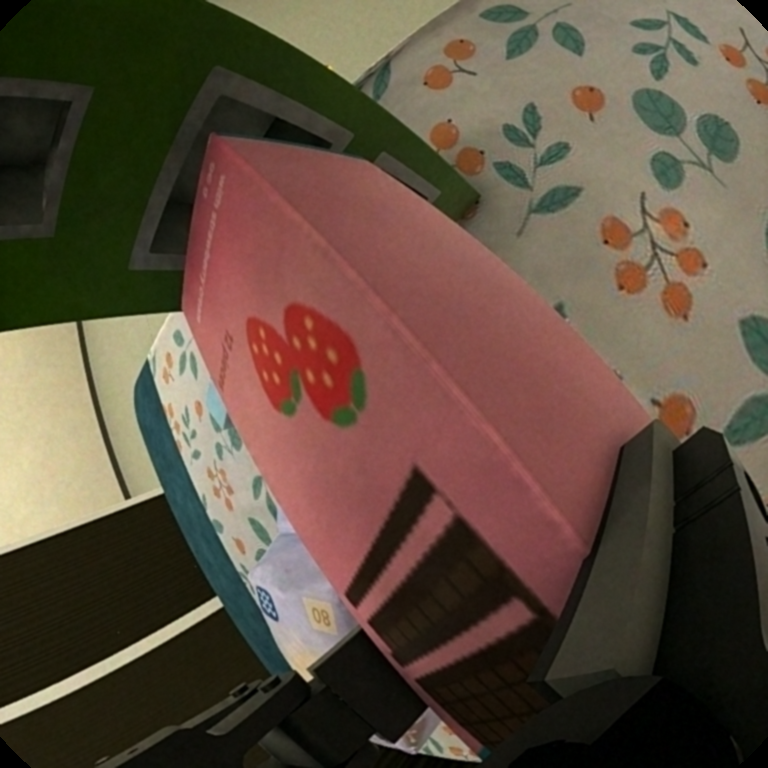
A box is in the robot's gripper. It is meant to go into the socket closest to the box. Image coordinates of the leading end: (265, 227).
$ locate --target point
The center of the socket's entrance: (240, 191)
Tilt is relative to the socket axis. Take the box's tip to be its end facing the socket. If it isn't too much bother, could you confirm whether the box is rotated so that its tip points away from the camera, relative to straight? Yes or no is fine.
Yes
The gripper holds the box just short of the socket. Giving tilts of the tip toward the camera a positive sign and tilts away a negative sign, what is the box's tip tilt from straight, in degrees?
-9°
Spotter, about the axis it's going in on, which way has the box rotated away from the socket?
Counterclockwise
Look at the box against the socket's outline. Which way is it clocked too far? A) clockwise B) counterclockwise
B
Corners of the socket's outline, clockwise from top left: (220, 93), (334, 143), (257, 259), (146, 254)
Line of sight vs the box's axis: 38°
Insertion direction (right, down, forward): [-0.59, -0.78, 0.21]
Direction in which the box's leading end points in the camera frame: [-0.58, -0.74, 0.35]
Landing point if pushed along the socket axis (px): (238, 192)
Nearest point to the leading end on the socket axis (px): (267, 226)
